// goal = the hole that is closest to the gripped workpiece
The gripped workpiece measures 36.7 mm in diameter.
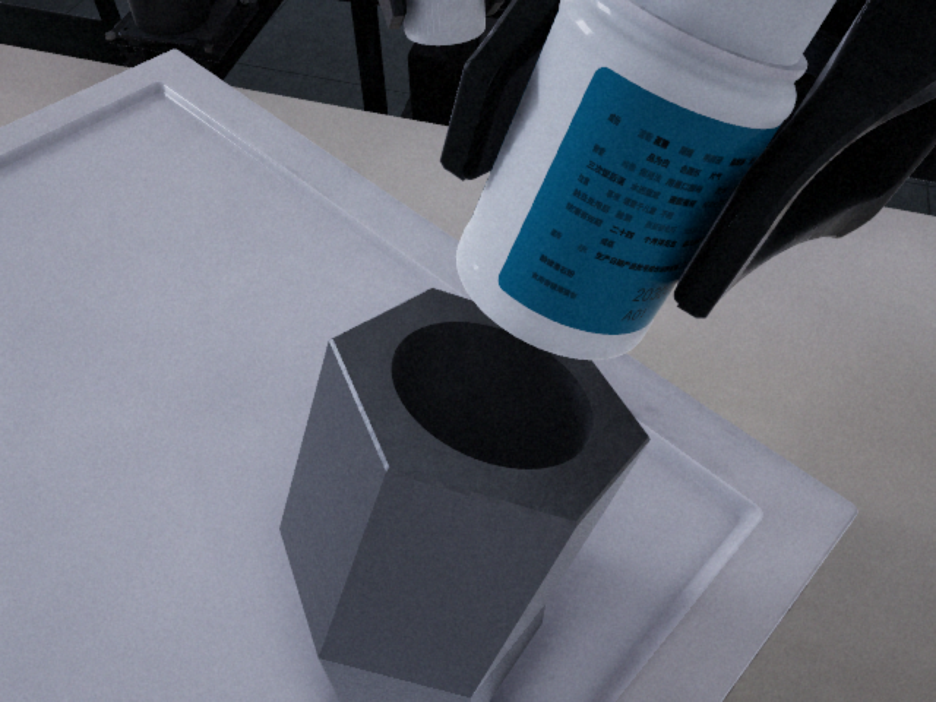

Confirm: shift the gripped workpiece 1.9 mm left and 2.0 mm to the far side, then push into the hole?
No. That move goes the wrong way. Tilt the gripped workpiece's back end 3° left, pivoting on its leading end. Shift the gripped workpiece 1.9 mm left and 2.0 mm to the near side. Then slide it straight in.
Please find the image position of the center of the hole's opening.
[494, 388]
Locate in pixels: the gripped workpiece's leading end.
[547, 294]
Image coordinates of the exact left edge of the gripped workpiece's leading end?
[458, 249]
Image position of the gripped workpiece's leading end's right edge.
[637, 339]
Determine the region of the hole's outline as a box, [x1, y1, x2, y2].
[391, 321, 593, 468]
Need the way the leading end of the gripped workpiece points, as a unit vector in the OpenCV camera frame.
[-0.34, 0.72, 0.61]
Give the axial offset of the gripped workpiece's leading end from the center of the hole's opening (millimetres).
22.9 mm
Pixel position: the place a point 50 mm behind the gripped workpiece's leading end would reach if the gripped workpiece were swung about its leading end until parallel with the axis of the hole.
[674, 16]
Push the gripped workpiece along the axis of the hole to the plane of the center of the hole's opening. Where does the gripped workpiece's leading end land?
[505, 386]
